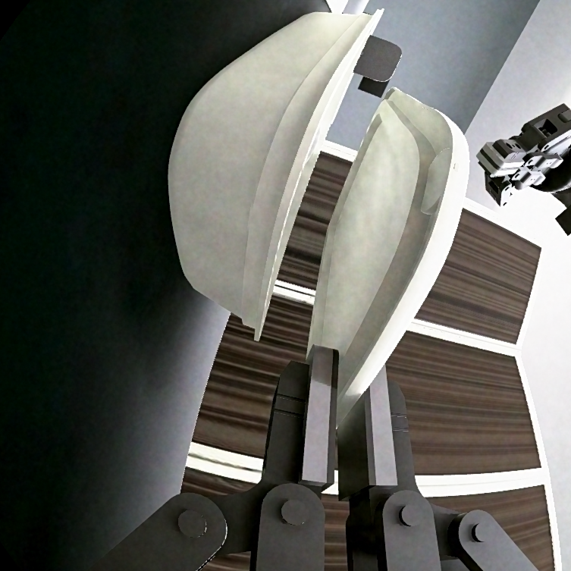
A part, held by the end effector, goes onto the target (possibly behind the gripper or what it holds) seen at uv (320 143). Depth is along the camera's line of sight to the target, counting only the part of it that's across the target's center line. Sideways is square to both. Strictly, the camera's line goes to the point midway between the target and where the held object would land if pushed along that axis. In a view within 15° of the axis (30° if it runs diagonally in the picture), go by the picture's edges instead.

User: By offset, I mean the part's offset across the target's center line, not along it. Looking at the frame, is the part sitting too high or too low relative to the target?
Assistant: Too low

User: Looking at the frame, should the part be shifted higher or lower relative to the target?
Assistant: Higher
